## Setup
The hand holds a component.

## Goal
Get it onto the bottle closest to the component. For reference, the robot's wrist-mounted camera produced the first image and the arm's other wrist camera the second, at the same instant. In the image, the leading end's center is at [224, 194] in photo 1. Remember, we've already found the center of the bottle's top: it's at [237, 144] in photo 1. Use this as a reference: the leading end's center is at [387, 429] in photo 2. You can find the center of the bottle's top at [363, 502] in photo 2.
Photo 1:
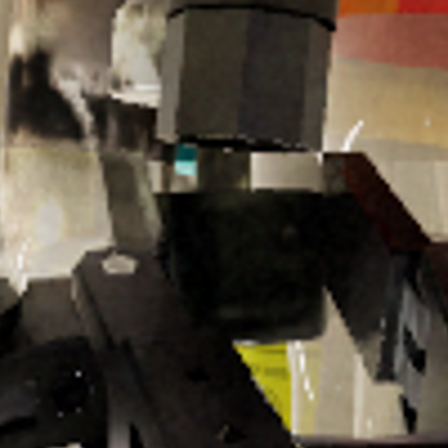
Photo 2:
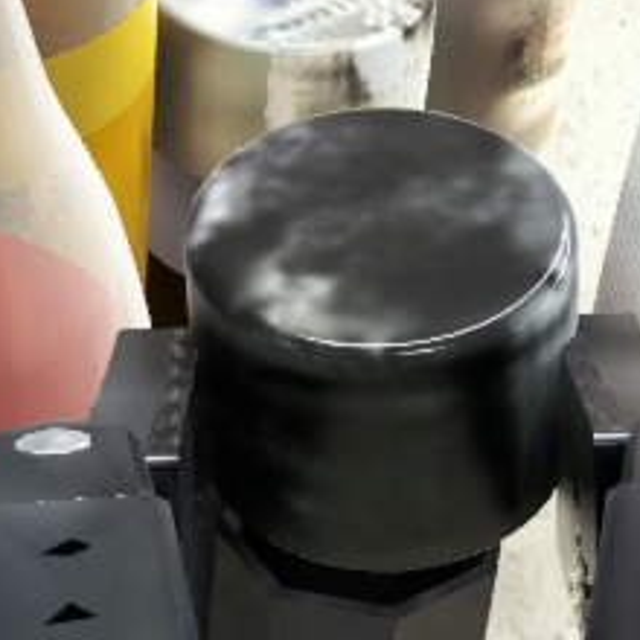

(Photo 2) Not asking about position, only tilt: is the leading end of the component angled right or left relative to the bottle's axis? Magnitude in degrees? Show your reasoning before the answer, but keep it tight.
Leading end at [387, 429]
20 mm back along its center line: [381, 260]
If it were straight, that would be at [409, 255]
The difference has a component of 27.8 px left
At about 11.85 px/mm, that's 27.8 / 11.85 = 2.3 mm
Its rear end leans asin(2.3 / 20) = 7° that way, so its leading end points right
Final answer: right, 7°

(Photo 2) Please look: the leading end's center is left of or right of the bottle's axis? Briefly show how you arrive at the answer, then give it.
Leading end at [387, 429], bottle at [363, 502]
Gap along the axis ≈ 8.7 mm
Pushed straight on, it lands at [378, 498]
Its miss has a component of 14.7 px right
Scale that way ≈ 10.86 px/mm
Offset = 14.7 / 10.86 = 1.4 mm
Final answer: right

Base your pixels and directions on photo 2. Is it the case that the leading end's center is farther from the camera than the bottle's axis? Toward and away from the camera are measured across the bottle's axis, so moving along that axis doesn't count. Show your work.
Photo 2: leading end at [387, 429], bottle at [363, 502]
Photo 1: leading end at [224, 194], bottle at [237, 144]
Let g be the gap along the axis, d the offset away from photo 2's camera, and s the offset to the right in photo 2
s ≈ 1.4 mm
In photo 2 it looks 6.7 mm out along the axis: 0.71 g + 0.7 d = 6.7
In photo 1 it looks 8.7 mm out along the axis: 1.0 g + 0.08 d - 0.02 s = 8.7
Solving: g = 8.7 mm, d = 0.8 mm
Final answer: yes

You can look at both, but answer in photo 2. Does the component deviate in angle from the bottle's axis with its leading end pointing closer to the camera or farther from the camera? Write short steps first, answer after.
If it were straight, the component would be seen about 47° from end-on
It's seen about 45° from end-on
Its rear end leans 47 - 45 = 2° closer to the camera, so its leading end points farther from the camera
Final answer: farther
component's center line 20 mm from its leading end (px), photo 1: [228, 312]
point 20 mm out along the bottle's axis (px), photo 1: [227, 261]
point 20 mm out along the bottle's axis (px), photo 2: [383, 337]
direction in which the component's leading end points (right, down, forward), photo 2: [-0.01, 0.80, 0.60]
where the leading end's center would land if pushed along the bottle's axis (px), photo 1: [228, 144]

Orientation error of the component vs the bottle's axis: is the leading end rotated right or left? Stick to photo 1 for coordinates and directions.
left

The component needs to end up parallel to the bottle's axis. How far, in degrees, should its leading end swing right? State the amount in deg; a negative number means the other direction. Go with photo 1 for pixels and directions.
7
